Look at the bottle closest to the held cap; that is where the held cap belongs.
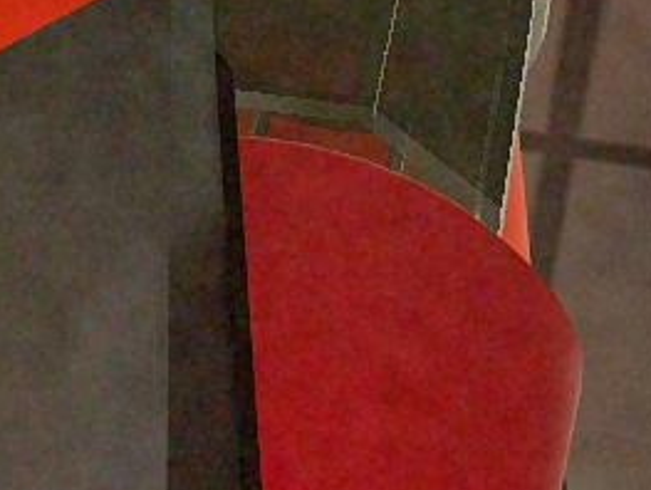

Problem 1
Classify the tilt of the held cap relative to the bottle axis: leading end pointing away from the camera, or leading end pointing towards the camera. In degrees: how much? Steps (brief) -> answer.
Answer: If it were straight, the held cap would be seen about 56° from end-on
It's seen about 57° from end-on
Its tail end leans 57 - 56 = 1° away from the camera, so its leading end points towards the camera
=> towards, 1 degree
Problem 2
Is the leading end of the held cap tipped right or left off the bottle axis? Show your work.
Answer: Leading end at (303, 297)
10 mm back along its center line: (258, 448)
If it were straight, that would be at (270, 450)
The difference has a component of 12.2 px left
At about 18.97 px/mm, that's 12.2 / 18.97 = 0.6 mm
Its tail end leans asin(0.6 / 10) = 3° that way, so its leading end points right
=> right
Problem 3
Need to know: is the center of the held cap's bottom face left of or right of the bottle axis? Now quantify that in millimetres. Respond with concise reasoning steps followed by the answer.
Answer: Leading end at (303, 297), bottle at (281, 232)
Gap along the axis ≈ 4.1 mm
Pushed straight on, it lands at (316, 238)
Its miss has a component of 35.6 px right
Scale that way ≈ 17.64 px/mm
Offset = 35.6 / 17.64 = 2.0 mm
=> right, 2.0 mm
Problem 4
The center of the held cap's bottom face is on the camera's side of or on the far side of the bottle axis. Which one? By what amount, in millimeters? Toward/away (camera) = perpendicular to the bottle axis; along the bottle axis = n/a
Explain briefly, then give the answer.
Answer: Leading end at (303, 297), bottle at (281, 232)
Gap along the axis ≈ 4.1 mm
Pushed straight on, it lands at (316, 238)
Its miss has a component of 1.9 px towards the camera
Scale that way ≈ 10.2 px/mm
Offset = 1.9 / 10.2 = 0.2 mm
=> camera's side, 0.2 mm
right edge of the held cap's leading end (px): (572, 373)
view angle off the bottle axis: 55 degrees
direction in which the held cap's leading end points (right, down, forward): [0.29, -0.77, 0.57]
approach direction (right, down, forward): [0.23, -0.78, 0.59]
